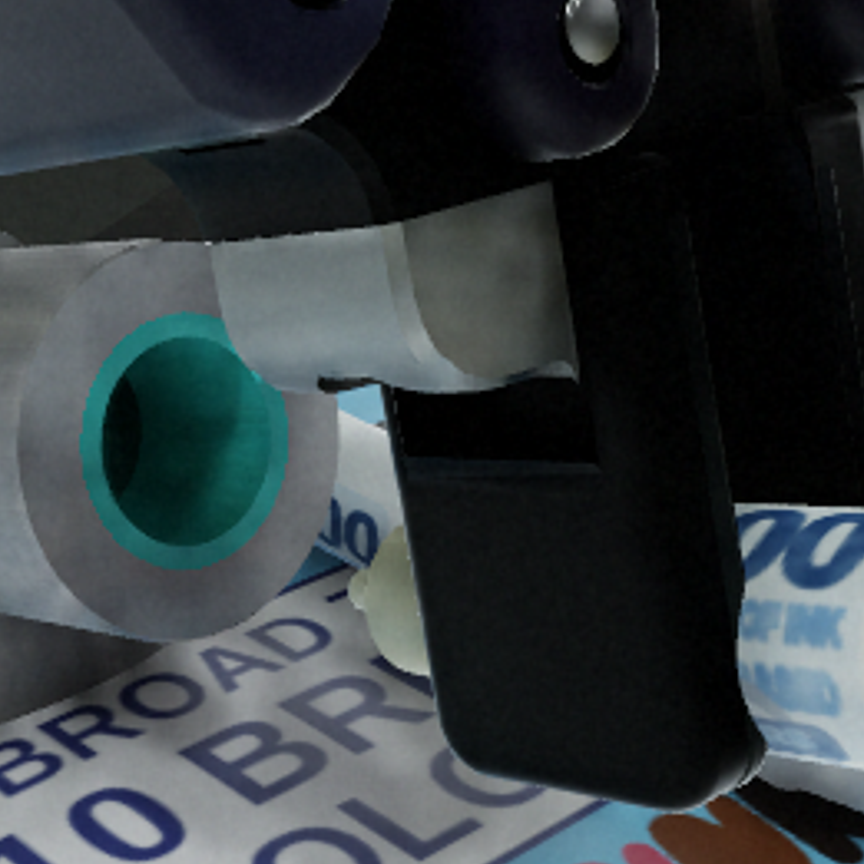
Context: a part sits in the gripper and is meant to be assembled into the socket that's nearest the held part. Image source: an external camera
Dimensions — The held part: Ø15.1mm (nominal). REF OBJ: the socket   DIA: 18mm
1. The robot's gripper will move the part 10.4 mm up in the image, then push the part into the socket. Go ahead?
Yes. It's already straight, so go ahead.
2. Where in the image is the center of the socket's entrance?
(188, 441)
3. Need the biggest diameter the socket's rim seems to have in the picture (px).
210 px
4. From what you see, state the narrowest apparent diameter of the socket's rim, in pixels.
168 px
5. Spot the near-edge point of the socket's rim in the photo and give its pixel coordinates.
(101, 430)
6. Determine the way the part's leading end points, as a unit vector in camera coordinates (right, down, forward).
[-0.63, -0.02, 0.78]
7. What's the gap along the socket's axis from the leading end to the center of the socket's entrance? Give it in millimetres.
24.2 mm
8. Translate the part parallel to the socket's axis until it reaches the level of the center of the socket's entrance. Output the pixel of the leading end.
(169, 561)
